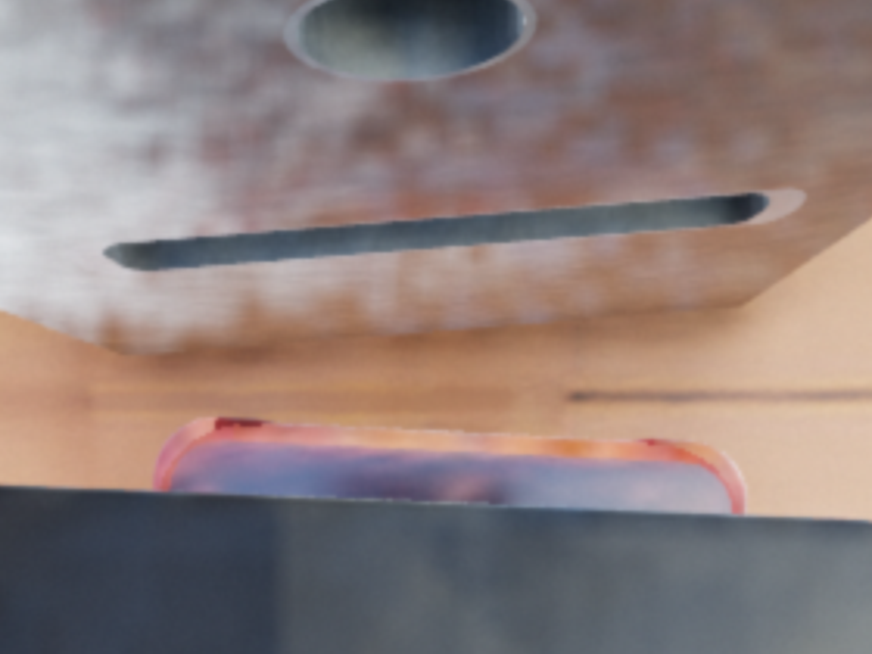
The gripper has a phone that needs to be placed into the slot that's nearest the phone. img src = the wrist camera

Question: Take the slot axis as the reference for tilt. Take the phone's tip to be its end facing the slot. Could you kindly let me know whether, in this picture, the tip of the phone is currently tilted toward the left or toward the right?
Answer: The tip is tilted toward the right.

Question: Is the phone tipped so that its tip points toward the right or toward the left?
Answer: Its tip points toward the right.

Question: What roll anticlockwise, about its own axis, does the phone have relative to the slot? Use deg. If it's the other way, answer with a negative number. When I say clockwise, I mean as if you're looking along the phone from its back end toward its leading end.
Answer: -2

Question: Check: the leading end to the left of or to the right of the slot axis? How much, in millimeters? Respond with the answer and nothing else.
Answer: 0 mm

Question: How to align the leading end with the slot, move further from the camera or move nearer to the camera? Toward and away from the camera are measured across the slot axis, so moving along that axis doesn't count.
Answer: nearer

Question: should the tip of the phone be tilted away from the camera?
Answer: no

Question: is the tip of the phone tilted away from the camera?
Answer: yes
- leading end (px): [458, 429]
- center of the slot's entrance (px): [439, 233]
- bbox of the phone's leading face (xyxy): [186, 413, 719, 444]
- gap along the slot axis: 24 mm
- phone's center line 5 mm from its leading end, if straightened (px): [462, 467]
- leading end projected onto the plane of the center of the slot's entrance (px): [443, 242]
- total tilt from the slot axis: 8°
